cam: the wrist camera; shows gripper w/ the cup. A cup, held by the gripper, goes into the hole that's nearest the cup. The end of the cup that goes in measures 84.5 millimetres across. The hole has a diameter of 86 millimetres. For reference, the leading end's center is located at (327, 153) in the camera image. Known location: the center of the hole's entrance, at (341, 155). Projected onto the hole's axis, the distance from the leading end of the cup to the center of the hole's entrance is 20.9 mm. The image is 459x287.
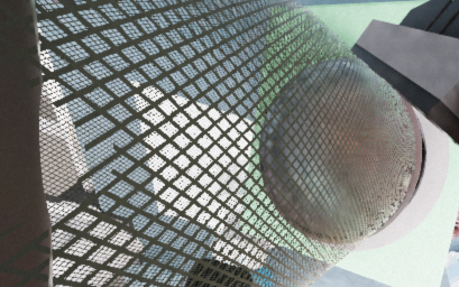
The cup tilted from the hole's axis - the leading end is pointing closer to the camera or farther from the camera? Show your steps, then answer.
If it were straight, the cup would be seen about 21° from end-on
It's seen about 30° from end-on
Its rear end leans 30 - 21 = 9° farther from the camera, so its leading end points closer to the camera
Answer: closer

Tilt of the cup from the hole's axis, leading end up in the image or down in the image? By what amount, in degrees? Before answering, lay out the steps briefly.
Leading end at (327, 153)
50 mm back along its center line: (239, 151)
If it were straight, that would be at (262, 148)
The difference has a component of 3.9 px down in the image
At about 3.54 px/mm, that's 3.9 / 3.54 = 1.1 mm
Its rear end leans asin(1.1 / 50) = 1° that way, so its leading end points up in the image
Answer: 1° up

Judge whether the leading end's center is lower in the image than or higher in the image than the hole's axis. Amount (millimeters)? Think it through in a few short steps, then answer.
Leading end at (327, 153), hole at (341, 155)
Gap along the axis ≈ 20.9 mm
Pushed straight in, it lands at (340, 154)
Its miss has a component of 1.0 px up in the image
Scale that way ≈ 1.81 px/mm
Offset = 1.0 / 1.81 = 0.6 mm
Answer: 0.6 mm higher
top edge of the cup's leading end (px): (332, 61)
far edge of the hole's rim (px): (275, 151)
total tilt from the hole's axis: 10°
